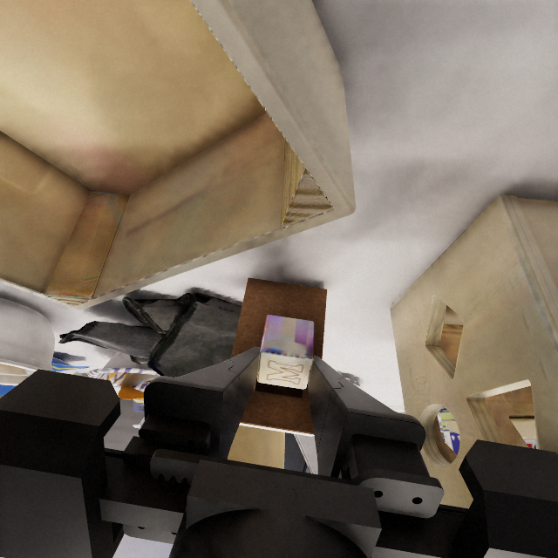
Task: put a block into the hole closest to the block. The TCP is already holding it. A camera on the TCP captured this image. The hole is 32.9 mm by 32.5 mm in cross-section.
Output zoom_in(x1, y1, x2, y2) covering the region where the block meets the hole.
zoom_in(220, 330, 330, 440)
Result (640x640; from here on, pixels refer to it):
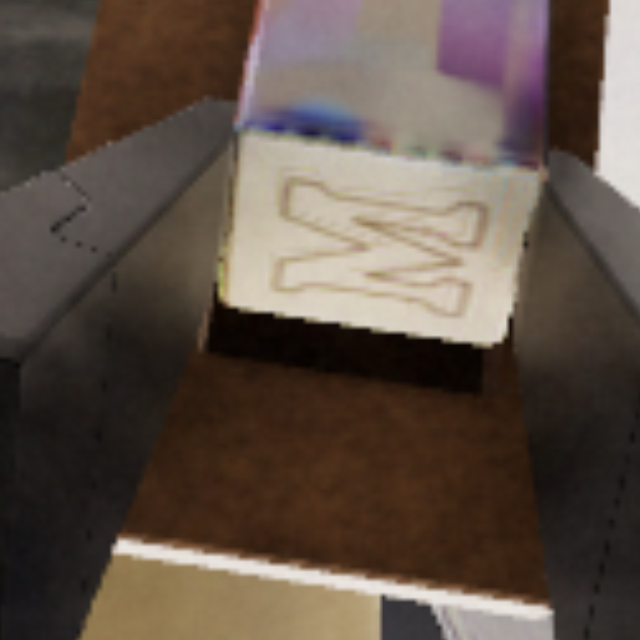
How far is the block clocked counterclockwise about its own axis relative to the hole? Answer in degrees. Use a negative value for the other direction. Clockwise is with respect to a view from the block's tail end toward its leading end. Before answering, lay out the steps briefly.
Across its leading end, its midline runs from (237, 192) to (505, 231)
Matched to the hole, that would run from (237, 191) to (505, 232)
So it's rolled about 0°
Final answer: 0
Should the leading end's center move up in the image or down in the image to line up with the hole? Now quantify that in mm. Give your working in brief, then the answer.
Leading end at (371, 212), hole at (365, 226)
Gap along the axis ≈ 7.2 mm
Pushed straight in, it lands at (367, 227)
Its miss has a component of 0.7 px down in the image
Scale that way ≈ 8.95 px/mm
Offset = 0.7 / 8.95 = 0.1 mm
Final answer: up, 0.1 mm
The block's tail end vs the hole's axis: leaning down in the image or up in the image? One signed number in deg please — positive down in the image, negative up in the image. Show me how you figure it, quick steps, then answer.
Leading end at (371, 212)
30 mm back along its center line: (404, 32)
If it were straight, that would be at (390, 137)
The difference has a component of 112.1 px up in the image
At about 10.03 px/mm, that's 112.1 / 10.03 = 11.2 mm
Its tail end leans asin(11.2 / 30) = 22° that way, so its leading end points down in the image
Final answer: -22
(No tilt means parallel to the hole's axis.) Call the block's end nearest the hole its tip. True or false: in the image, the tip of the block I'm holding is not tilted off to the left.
False
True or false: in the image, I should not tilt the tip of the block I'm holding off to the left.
True
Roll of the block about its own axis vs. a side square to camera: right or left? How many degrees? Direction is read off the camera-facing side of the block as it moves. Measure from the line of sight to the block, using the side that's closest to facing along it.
right, 4°
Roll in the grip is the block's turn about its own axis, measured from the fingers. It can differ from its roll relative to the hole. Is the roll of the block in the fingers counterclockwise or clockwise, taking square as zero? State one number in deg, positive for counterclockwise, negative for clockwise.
1
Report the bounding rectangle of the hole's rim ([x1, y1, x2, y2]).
[195, 67, 523, 399]
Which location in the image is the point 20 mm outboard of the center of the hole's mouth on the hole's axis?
(377, 182)
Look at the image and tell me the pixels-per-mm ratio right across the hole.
8.9
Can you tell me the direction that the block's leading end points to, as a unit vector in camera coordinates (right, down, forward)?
[-0.10, 0.77, 0.63]
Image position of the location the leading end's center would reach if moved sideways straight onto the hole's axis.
(369, 211)
